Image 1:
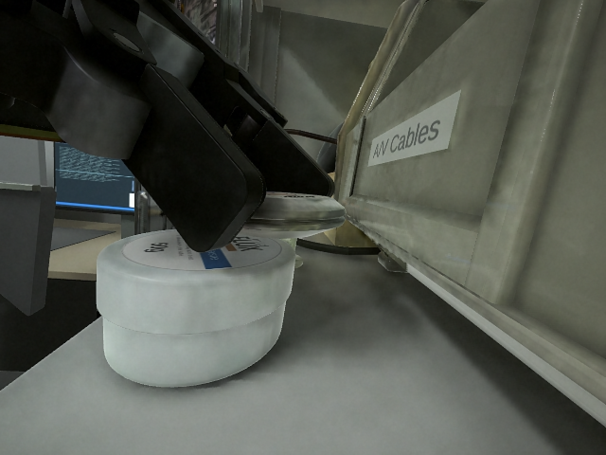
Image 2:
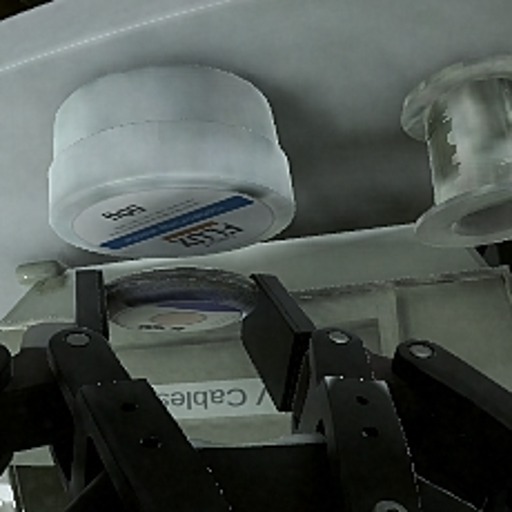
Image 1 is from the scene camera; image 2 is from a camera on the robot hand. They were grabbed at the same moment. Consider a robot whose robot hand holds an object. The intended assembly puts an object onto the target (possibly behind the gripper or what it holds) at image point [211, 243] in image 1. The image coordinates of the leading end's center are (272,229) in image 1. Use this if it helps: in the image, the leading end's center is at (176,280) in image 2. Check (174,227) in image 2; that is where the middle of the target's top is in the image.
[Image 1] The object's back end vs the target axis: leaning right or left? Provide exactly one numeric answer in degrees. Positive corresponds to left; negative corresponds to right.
2

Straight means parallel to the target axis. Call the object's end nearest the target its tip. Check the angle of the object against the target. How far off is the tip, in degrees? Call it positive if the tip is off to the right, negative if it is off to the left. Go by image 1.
+2°

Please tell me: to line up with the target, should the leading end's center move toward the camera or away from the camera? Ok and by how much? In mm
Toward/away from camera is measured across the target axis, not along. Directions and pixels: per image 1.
Away, 9 mm

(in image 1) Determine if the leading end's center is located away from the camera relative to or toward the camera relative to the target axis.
Toward

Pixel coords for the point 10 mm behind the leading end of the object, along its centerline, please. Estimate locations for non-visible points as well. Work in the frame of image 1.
(274,196)

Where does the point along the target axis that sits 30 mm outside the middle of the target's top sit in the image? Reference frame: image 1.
(215,148)

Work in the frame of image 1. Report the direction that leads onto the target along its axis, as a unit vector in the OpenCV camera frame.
[-0.10, 0.98, 0.16]

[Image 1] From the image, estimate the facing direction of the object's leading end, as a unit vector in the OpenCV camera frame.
[-0.06, 0.98, 0.17]

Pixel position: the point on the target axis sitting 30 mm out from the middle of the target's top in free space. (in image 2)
(181,352)

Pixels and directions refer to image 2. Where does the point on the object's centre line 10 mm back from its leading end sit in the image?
(178,316)

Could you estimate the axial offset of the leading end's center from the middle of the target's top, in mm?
8 mm

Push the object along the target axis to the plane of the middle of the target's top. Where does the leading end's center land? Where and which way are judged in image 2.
(175,253)

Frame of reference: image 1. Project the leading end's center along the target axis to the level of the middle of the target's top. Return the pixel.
(270,253)
